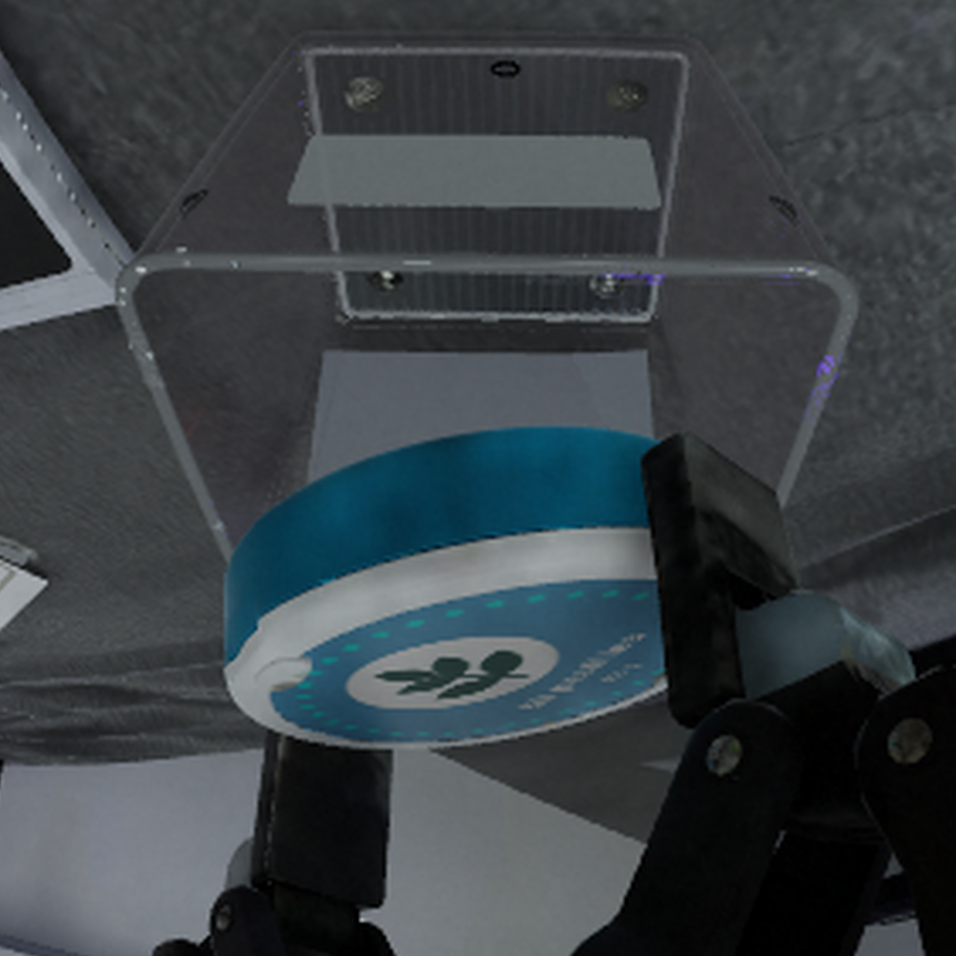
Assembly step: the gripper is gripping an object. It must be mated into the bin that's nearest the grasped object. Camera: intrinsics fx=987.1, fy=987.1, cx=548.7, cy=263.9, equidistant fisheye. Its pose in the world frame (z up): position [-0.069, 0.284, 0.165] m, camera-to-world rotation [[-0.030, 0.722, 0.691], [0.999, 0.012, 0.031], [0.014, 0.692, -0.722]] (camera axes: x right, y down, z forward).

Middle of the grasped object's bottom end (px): x=478, y=553
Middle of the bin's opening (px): x=486, y=489
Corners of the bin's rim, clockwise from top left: x=114, y=269, x=856, y=278, x=730, y=615, x=256, y=609
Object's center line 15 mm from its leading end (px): x=496, y=643
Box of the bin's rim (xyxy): [114, 269, 856, 615]
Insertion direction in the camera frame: [-0.01, -0.69, 0.72]
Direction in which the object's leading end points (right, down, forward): [-0.21, -0.73, 0.65]
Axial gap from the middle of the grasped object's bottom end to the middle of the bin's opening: 12.1 mm
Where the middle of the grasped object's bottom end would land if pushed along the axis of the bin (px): x=480, y=487
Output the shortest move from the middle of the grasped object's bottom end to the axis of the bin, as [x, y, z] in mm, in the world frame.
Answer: [0.5, 1.0, 0.0]
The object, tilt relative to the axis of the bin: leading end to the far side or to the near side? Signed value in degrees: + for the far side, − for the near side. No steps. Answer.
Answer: -4
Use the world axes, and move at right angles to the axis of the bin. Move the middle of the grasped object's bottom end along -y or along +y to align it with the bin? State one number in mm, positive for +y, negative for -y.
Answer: 1.0
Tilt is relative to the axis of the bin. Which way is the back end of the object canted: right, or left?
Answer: It's canted right.
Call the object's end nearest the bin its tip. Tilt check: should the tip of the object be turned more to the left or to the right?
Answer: right
